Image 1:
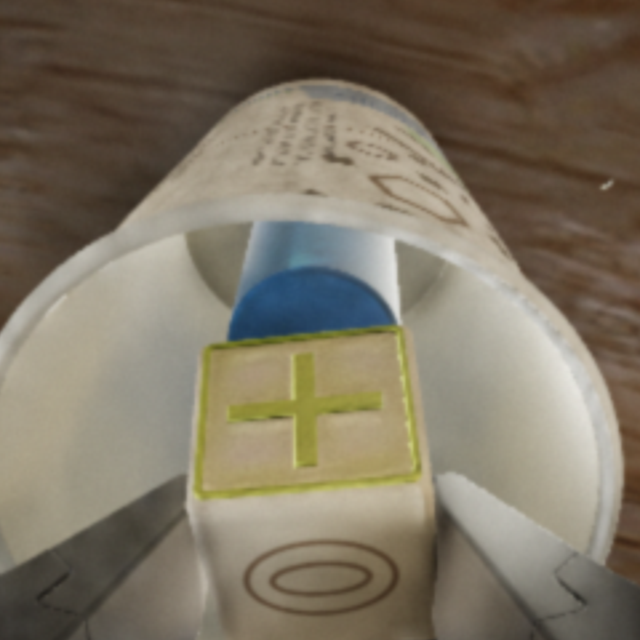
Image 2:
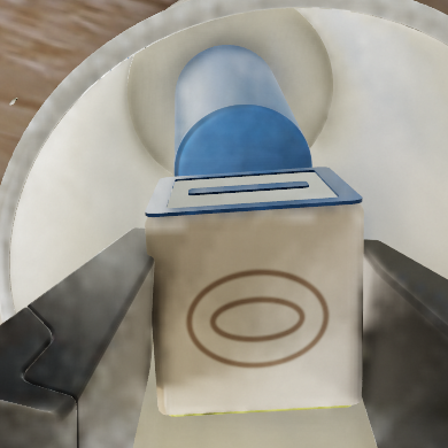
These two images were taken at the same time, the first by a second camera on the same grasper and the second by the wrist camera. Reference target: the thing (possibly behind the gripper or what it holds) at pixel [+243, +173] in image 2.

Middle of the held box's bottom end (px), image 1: (316, 414)
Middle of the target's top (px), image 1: (314, 349)
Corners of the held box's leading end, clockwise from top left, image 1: (196, 337), (410, 317), (424, 482), (234, 496)
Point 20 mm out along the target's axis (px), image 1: (309, 411)
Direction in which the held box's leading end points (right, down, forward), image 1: [0.08, -0.63, 0.77]
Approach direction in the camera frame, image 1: [0.12, -0.50, 0.86]
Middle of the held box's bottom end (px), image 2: (246, 255)
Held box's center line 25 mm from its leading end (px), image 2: (260, 312)
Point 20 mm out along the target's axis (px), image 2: (252, 213)
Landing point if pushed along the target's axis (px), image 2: (234, 192)
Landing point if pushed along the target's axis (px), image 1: (323, 325)
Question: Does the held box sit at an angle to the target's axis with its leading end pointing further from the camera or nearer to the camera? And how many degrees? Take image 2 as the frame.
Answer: Further, 10 degrees
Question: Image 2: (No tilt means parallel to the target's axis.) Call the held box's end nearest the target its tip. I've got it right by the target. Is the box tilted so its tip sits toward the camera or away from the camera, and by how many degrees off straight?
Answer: Tip away from the camera, 10°
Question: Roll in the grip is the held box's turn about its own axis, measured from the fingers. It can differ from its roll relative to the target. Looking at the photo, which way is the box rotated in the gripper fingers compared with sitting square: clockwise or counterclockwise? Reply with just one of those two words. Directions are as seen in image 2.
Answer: counterclockwise
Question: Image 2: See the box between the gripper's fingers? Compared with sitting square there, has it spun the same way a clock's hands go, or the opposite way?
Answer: It has spun the opposite way to a clock's hands, by 6°.
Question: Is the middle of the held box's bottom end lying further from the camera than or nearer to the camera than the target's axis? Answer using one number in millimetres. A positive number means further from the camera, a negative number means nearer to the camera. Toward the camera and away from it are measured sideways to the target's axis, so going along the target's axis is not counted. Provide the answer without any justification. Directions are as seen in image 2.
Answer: 3.9
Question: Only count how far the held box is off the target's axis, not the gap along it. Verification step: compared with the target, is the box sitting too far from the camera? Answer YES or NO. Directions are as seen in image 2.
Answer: YES
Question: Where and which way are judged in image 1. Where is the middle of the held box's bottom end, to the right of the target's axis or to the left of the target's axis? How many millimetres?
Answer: Right, 1.1 mm
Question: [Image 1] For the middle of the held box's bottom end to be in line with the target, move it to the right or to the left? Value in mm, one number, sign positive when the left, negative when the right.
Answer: 1.1
